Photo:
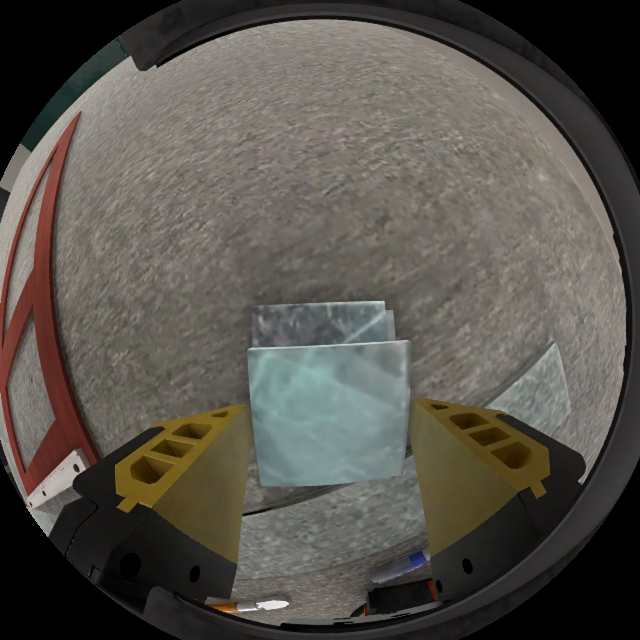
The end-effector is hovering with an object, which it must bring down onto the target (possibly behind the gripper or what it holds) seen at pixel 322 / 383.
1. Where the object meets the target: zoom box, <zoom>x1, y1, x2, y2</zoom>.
<zoom>170, 240, 530, 600</zoom>
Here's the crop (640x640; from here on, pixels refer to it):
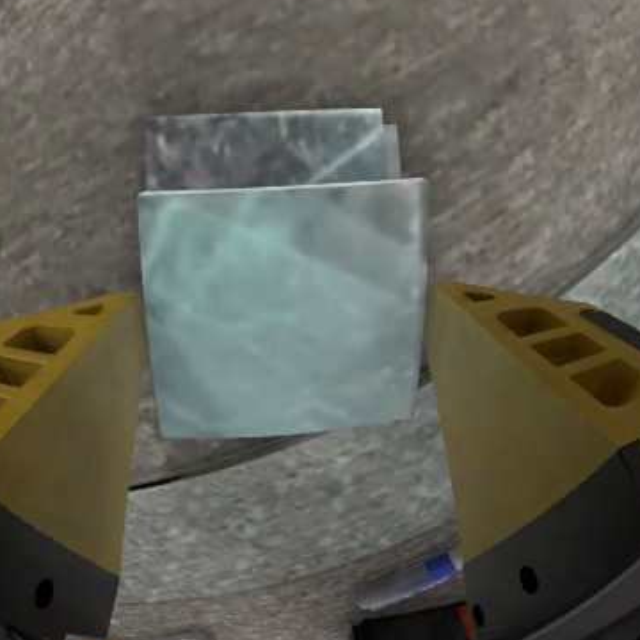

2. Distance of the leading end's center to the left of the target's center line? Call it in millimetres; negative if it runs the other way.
-3.6

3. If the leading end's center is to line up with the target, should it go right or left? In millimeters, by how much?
Left, 3.6 mm

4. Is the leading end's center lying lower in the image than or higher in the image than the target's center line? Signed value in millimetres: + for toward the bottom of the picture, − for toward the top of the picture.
15.0

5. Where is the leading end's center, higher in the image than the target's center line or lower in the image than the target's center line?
Lower

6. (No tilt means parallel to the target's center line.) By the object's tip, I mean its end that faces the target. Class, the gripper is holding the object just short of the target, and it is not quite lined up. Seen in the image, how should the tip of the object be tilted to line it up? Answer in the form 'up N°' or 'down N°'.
down 6.8°

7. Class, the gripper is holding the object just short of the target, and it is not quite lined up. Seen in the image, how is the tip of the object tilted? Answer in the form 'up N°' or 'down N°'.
up 6.8°

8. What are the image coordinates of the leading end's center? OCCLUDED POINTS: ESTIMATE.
[284, 320]

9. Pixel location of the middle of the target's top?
[271, 255]

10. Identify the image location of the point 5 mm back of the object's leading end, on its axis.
[285, 329]

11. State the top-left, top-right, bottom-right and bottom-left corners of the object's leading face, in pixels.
[140, 188], [420, 178], [407, 414], [167, 423]

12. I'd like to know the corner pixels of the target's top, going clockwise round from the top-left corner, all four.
[144, 116], [390, 105], [396, 379], [157, 383]

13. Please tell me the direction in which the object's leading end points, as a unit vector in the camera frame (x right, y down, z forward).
[0.02, 0.00, 1.00]

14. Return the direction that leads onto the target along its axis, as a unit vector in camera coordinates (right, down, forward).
[0.05, 0.11, 0.99]

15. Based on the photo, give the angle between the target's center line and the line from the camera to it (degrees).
9.0°

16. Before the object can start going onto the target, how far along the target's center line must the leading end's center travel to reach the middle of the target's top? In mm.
Can't tell exactly when looking along the axis: probably 4 to 16 mm. A side view would help.

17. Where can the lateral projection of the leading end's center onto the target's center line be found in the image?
[269, 260]

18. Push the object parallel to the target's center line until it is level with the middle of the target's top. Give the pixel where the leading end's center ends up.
[285, 311]
